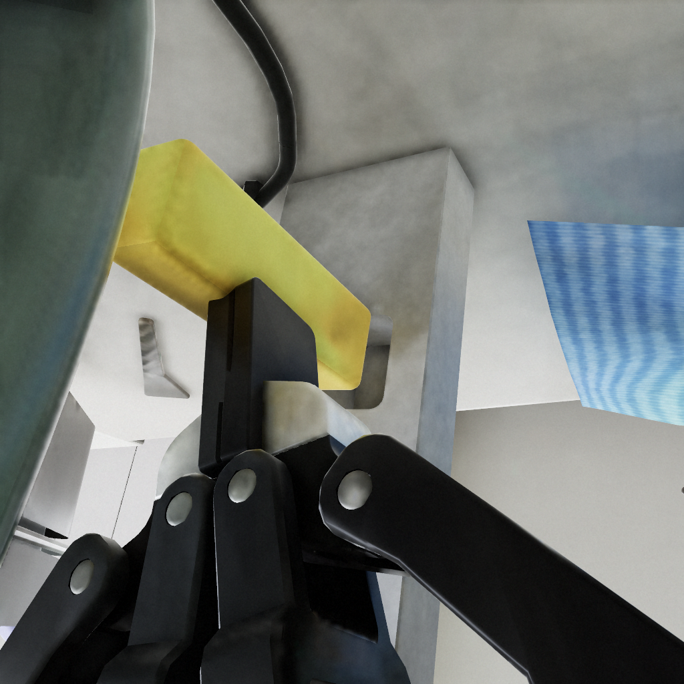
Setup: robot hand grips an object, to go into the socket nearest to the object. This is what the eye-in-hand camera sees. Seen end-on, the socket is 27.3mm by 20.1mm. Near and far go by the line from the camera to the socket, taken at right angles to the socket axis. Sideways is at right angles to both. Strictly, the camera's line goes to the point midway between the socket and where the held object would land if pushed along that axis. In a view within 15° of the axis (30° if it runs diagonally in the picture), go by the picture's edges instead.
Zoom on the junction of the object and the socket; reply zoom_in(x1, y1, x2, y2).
zoom_in(100, 150, 440, 490)
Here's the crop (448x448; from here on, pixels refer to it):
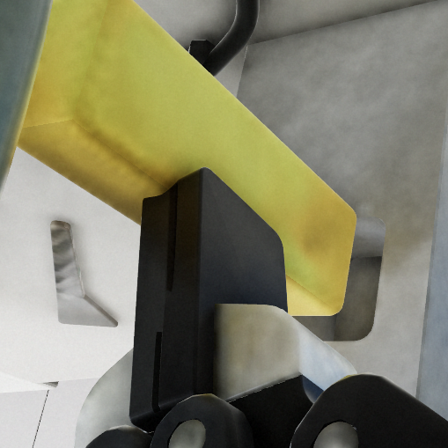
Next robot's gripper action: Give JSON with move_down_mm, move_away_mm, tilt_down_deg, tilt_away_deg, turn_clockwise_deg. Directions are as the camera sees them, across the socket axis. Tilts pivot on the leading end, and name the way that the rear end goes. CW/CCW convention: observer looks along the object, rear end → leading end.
{"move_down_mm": 0.0, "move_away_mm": -0.2, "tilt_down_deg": -1, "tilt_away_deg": 1, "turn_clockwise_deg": -1}
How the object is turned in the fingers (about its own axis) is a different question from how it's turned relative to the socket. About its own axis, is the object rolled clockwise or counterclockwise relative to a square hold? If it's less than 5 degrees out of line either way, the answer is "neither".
Clockwise
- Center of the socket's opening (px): [336, 278]
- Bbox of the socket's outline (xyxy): [284, 214, 387, 342]
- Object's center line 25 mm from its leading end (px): [252, 212]
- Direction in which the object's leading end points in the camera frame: [0.49, 0.39, 0.78]
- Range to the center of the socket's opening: 17.8 cm
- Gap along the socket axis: 6 mm
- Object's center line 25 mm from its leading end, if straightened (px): [252, 210]
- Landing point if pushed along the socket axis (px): [335, 277]
